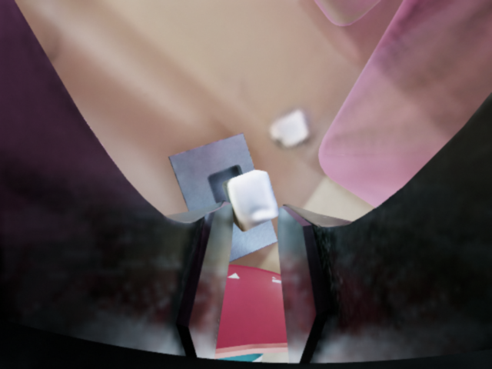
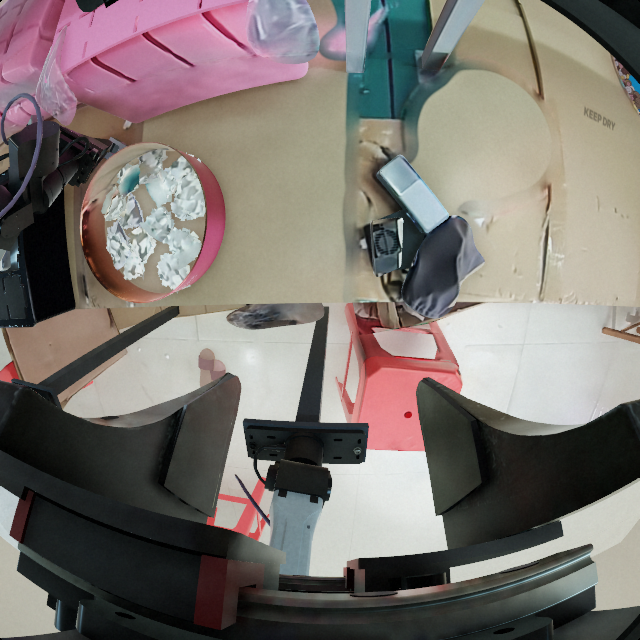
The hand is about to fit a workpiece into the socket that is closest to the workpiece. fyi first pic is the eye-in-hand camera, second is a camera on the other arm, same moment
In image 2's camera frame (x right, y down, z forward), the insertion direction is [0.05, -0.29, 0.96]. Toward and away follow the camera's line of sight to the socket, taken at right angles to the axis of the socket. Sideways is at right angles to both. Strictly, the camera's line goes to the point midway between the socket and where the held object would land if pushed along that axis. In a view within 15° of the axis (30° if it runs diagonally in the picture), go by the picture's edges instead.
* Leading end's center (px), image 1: [246, 197]
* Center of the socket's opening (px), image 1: [229, 188]
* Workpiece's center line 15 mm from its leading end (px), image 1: [254, 201]
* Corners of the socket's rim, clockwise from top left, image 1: [206, 175], [239, 163], [251, 201], [219, 213]
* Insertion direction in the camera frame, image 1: [-0.25, -0.08, 0.96]
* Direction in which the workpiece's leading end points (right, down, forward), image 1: [-0.25, -0.08, 0.97]
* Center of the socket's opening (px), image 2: [114, 149]
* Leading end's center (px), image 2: [107, 146]
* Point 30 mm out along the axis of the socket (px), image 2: [104, 146]
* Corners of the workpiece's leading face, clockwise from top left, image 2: [107, 139], [113, 143], [108, 152], [102, 148]
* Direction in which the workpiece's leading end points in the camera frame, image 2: [0.06, -0.30, 0.95]
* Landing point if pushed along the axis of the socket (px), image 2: [115, 148]
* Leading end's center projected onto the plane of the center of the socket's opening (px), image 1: [235, 191]
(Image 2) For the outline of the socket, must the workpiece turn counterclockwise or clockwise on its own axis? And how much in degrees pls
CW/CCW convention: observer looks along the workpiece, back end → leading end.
Counterclockwise, 1 degree
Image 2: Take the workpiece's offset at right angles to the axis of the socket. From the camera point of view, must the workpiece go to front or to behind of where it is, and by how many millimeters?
To behind, 3 mm
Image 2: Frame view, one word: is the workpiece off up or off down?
up
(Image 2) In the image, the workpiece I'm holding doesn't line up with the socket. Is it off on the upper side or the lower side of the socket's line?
upper
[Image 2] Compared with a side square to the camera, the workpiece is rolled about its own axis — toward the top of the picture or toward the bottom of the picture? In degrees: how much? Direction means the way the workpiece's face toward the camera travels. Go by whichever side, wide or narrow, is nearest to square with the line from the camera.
Can't tell exactly from this view: somewhere between 3 degrees up and 28 degrees down. A closer look or another angle would help.
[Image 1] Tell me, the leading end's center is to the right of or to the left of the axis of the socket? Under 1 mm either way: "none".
Right
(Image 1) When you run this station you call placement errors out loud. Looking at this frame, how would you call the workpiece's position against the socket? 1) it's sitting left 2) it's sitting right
2
